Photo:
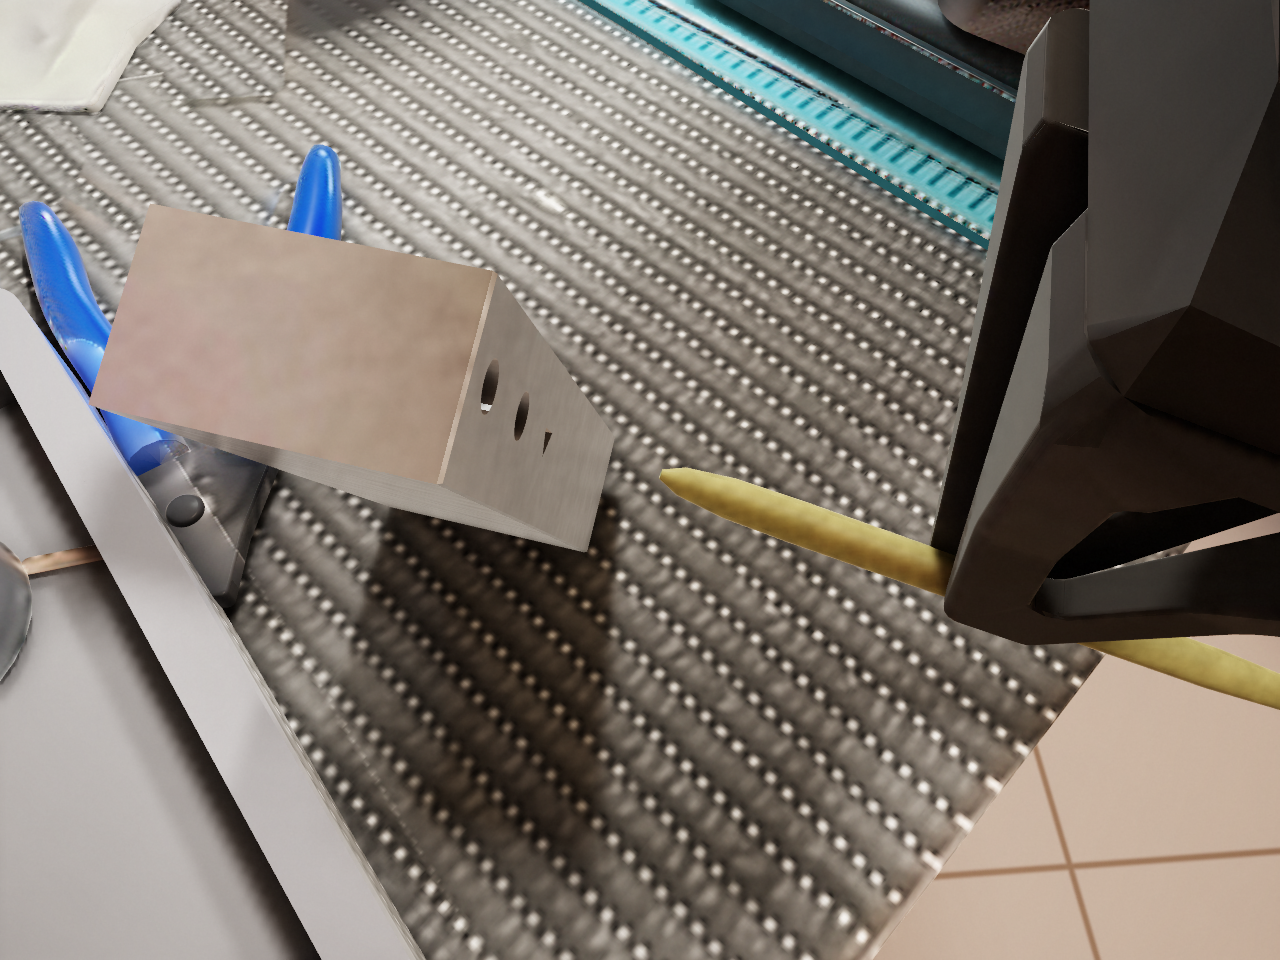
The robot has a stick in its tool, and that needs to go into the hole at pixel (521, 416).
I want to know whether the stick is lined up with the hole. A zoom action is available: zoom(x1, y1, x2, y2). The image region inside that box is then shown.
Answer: zoom(410, 190, 890, 670)
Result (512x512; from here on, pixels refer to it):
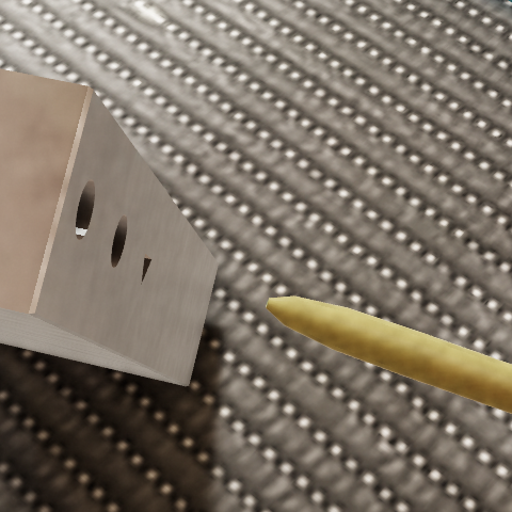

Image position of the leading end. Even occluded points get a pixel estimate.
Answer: (267, 303)

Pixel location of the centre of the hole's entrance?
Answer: (119, 241)

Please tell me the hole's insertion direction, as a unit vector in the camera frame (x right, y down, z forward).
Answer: [-0.97, -0.21, 0.14]

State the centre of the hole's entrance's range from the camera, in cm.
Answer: 14.3 cm

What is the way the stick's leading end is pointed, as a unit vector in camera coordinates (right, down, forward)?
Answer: [-0.94, -0.33, -0.11]

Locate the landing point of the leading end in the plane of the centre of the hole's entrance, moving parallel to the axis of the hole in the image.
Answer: (125, 271)

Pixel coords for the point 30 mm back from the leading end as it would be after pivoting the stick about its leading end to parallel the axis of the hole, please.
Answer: (491, 352)

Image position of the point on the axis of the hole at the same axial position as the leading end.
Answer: (267, 273)

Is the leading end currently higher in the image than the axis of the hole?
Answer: No

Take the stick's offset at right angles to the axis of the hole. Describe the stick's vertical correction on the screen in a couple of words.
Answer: Move it up

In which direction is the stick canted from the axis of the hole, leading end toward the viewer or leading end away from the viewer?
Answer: Toward

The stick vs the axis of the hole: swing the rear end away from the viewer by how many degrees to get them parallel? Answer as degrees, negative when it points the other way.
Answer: -14

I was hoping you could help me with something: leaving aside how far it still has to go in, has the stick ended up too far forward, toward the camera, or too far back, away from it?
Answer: back

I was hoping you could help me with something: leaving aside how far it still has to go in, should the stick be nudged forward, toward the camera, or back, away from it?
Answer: forward

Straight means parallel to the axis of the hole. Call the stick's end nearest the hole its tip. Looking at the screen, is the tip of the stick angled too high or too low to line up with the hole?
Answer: Too high

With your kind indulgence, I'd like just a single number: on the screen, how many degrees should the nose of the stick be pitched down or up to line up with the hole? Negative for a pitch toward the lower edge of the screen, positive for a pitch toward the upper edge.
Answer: -7°
